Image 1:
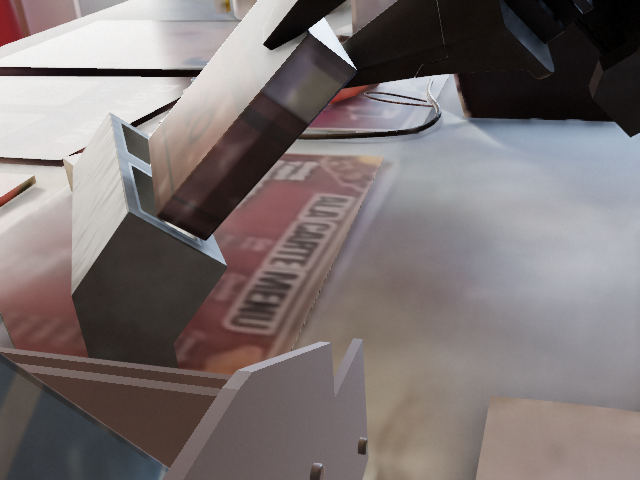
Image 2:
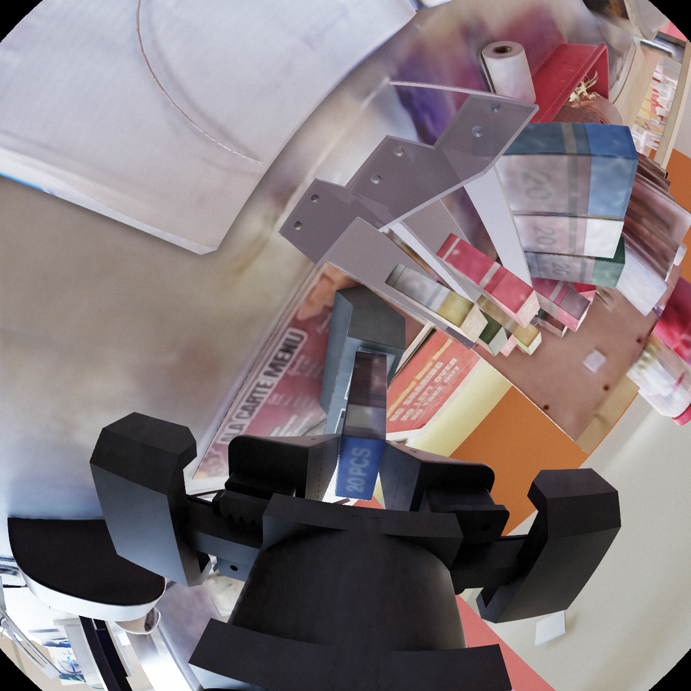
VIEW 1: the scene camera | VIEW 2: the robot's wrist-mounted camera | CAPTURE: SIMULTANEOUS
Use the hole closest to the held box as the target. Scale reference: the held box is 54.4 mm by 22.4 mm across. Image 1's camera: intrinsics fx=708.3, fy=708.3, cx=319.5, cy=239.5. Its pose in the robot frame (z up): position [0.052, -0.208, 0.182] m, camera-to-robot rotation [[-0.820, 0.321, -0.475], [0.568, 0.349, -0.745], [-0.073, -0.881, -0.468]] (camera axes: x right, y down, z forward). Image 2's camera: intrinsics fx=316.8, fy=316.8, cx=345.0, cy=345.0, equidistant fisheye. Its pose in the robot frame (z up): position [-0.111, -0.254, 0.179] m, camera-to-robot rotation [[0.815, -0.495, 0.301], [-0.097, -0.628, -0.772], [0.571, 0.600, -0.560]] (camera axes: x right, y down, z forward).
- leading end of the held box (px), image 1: (175, 187)
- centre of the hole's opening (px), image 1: (162, 200)
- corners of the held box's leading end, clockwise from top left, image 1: (147, 138), (191, 163), (206, 242), (156, 216)
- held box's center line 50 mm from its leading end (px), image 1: (254, 94)
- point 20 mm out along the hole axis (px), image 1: (190, 160)
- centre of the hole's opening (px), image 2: (367, 379)
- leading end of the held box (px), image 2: (367, 384)
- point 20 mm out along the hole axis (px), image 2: (365, 399)
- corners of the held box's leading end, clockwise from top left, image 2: (355, 350), (387, 354), (376, 413), (349, 409)
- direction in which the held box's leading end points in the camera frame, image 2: [0.11, -0.46, 0.88]
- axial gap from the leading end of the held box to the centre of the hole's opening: 8.0 mm
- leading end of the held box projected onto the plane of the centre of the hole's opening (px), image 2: (368, 376)
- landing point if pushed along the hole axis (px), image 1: (164, 204)

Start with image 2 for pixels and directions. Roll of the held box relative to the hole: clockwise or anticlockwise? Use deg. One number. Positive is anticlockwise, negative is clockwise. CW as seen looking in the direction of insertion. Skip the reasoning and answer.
7

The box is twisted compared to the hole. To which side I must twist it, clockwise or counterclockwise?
Clockwise

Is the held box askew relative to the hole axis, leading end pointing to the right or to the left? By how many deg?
left, 1°

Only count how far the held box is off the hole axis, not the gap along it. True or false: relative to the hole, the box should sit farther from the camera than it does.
True

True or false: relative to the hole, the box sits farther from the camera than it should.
False

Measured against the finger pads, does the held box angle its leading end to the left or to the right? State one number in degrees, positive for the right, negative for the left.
0

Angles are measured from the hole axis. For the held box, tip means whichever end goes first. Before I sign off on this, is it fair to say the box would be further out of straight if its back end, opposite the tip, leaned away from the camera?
No

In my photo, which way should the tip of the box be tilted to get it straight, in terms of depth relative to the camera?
Toward the camera

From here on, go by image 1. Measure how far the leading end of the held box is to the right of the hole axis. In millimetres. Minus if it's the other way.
1.4

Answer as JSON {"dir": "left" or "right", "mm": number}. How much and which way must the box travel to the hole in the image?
{"dir": "left", "mm": 1.4}

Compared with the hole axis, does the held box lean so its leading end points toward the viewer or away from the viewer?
away

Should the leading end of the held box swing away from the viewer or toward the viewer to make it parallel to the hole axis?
toward
